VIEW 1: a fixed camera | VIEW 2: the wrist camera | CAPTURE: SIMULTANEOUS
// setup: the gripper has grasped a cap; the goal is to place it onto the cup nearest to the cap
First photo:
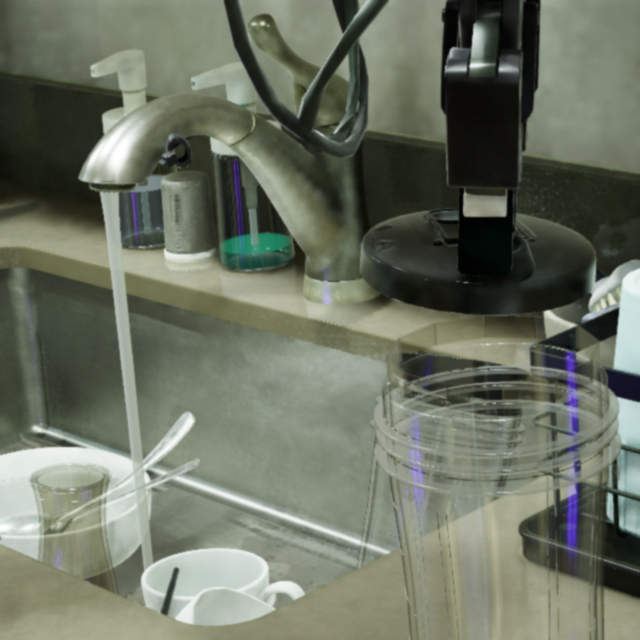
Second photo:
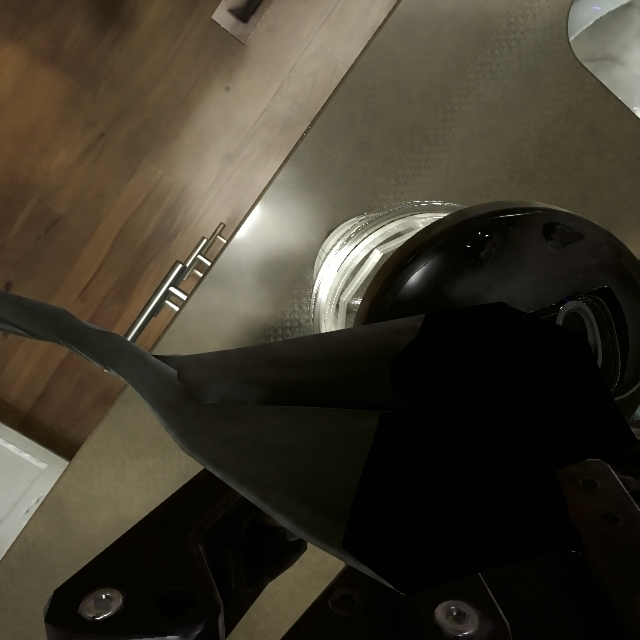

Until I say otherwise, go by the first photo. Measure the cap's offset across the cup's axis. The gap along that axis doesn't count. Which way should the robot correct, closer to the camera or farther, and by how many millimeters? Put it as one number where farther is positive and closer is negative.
-5 mm
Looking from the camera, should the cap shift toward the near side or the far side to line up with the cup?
Near side
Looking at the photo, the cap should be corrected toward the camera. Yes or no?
Yes
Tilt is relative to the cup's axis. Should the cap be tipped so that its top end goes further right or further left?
left
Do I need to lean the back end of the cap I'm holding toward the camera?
No.
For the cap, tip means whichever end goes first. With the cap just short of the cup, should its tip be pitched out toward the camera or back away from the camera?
Out toward the camera
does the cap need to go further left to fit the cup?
no
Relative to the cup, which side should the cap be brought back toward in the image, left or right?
Right
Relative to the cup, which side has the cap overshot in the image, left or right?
Left
